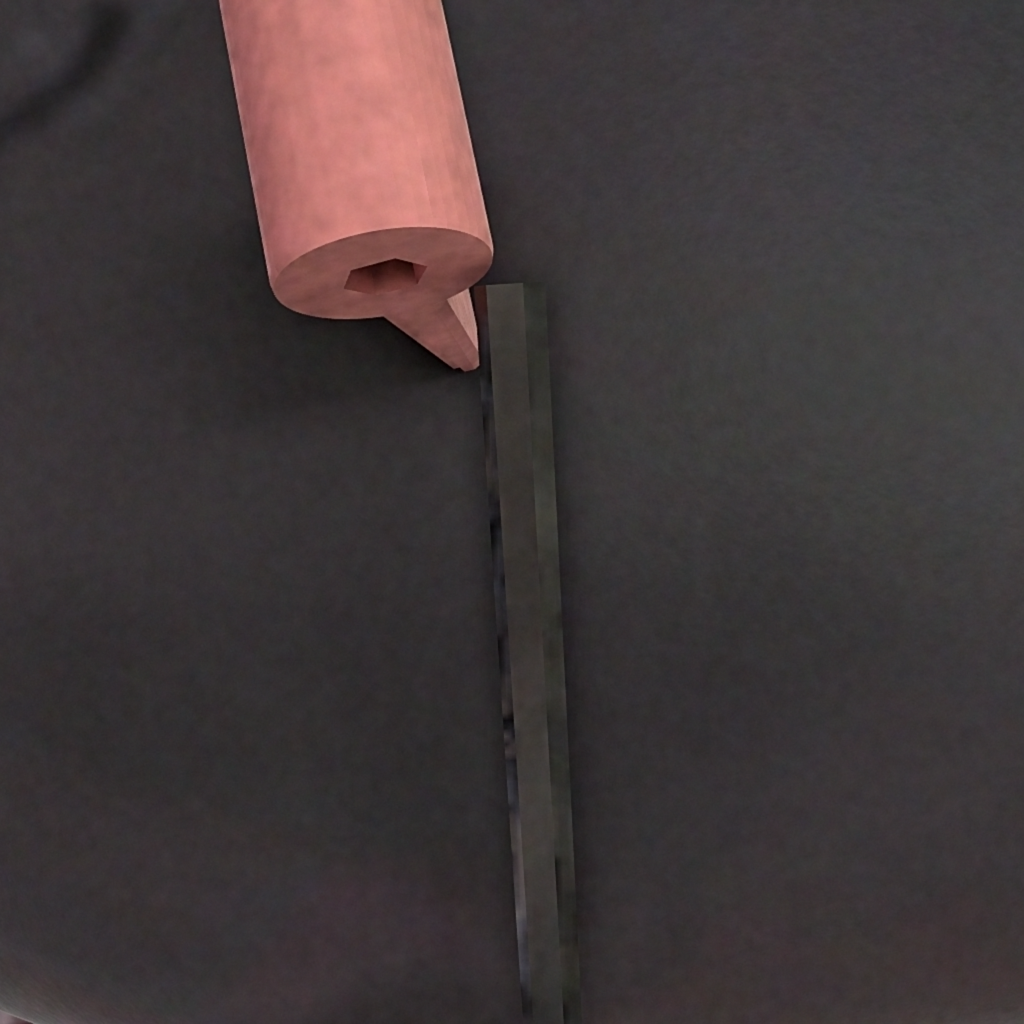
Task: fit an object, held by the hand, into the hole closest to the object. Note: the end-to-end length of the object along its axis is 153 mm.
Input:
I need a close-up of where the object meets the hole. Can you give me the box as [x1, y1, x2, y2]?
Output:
[190, 80, 770, 660]
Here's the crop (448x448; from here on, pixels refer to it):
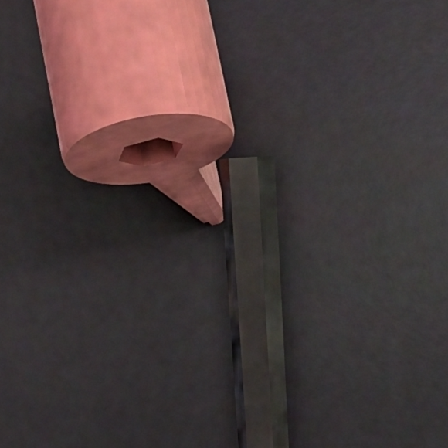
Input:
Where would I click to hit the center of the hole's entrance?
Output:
[150, 152]
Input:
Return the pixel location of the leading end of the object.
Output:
[246, 157]
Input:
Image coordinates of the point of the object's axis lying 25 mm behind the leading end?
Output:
[259, 397]
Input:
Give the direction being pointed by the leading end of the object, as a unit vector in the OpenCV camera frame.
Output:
[-0.06, -0.97, -0.23]
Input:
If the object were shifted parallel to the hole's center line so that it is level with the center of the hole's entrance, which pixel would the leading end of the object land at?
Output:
[243, 140]
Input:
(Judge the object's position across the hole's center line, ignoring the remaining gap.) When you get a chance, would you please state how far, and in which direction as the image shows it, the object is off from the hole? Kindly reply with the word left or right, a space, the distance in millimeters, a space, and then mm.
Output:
right 9.1 mm
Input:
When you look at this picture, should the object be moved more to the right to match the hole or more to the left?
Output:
left
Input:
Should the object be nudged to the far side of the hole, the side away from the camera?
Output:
No
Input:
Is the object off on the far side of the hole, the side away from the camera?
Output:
Yes
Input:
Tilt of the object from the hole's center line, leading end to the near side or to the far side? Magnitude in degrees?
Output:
near side, 20°
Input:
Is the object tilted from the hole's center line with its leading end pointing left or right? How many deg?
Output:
right, 8°
